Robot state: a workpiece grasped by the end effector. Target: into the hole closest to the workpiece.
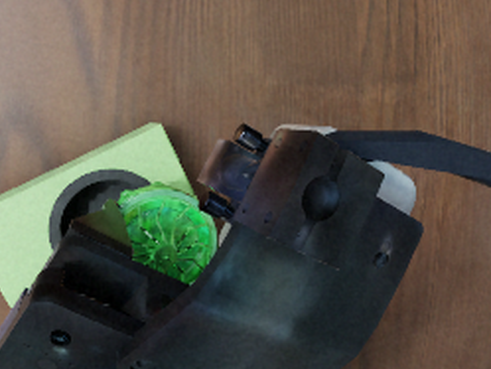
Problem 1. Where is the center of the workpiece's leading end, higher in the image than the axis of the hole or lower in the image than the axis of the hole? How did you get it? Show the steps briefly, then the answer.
Leading end at [153, 231], hole at [111, 230]
Gap along the axis ≈ 17.5 mm
Pushed straight in, it lands at [146, 223]
Its miss has a component of 6.0 px toward the top of the picture
Scale that way ≈ 1.88 px/mm
Offset = 6.0 / 1.88 = 3.2 mm
Final answer: higher
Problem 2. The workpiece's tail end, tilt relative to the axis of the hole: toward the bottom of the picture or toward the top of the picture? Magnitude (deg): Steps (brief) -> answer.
Leading end at [153, 231]
30 mm back along its center line: [164, 253]
If it were straight, that would be at [168, 247]
The difference has a component of 5.4 px toward the bottom of the picture
At about 2.26 px/mm, that's 5.4 / 2.26 = 2.4 mm
Its tail end leans asin(2.4 / 30) = 5° that way, so its leading end points toward the top of the picture
Final answer: 5 degrees down
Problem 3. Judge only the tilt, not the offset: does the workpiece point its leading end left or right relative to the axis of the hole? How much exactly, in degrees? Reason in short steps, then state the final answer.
Leading end at [153, 231]
30 mm back along its center line: [164, 253]
If it were straight, that would be at [168, 247]
The difference has a component of 3.9 px left
At about 2.35 px/mm, that's 3.9 / 2.35 = 1.7 mm
Its tail end leans asin(1.7 / 30) = 3° that way, so its leading end points right
Final answer: 3 degrees right
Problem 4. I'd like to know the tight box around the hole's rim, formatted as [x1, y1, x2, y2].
[59, 180, 161, 278]
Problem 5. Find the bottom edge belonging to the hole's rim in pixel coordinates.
[112, 278]
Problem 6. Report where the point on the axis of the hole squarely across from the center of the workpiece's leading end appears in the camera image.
[115, 239]
